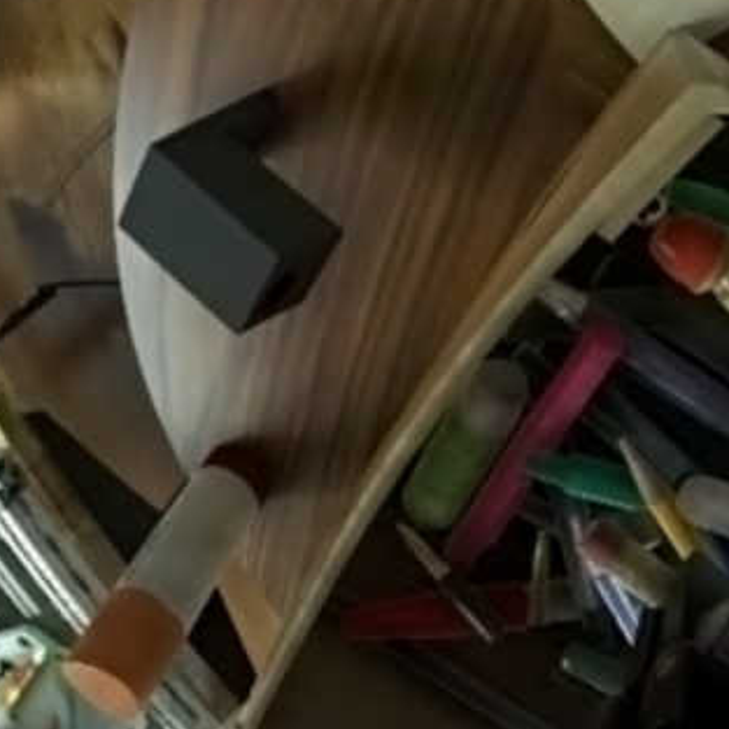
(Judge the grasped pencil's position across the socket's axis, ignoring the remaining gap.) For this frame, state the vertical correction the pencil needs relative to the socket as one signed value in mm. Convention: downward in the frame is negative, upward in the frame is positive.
-1.6 mm
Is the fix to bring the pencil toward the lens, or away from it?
Away from the lens, 5.8 mm.
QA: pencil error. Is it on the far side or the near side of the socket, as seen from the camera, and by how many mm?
Near side, 5.8 mm
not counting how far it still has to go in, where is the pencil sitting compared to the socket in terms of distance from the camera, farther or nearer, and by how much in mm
nearer, 5.8 mm
